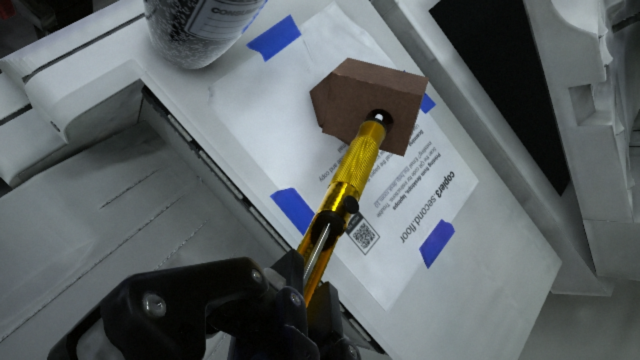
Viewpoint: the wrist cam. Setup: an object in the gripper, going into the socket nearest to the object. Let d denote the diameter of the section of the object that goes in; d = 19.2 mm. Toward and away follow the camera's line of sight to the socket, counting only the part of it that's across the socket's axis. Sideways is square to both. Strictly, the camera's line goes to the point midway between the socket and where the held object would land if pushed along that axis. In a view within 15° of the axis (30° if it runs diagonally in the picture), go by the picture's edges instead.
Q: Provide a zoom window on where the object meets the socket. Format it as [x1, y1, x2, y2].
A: [320, 80, 430, 190]
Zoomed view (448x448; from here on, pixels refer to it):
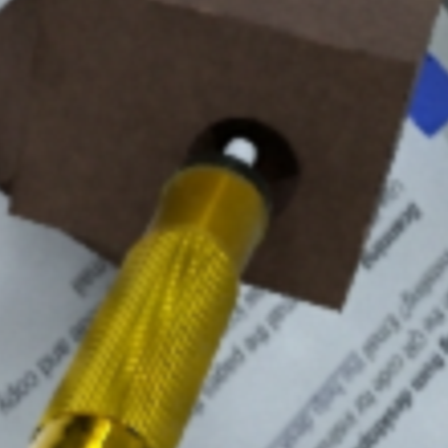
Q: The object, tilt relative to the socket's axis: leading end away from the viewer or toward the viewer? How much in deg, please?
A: toward, 6 deg
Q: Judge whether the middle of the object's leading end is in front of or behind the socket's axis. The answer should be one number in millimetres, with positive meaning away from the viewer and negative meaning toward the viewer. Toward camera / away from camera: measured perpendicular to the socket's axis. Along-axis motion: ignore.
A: -8.5
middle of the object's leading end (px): (241, 151)
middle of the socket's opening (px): (241, 172)
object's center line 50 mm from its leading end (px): (173, 295)
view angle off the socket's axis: 25 deg
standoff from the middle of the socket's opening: 9.8 mm
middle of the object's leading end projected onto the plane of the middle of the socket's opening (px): (252, 132)
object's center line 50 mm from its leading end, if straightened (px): (175, 264)
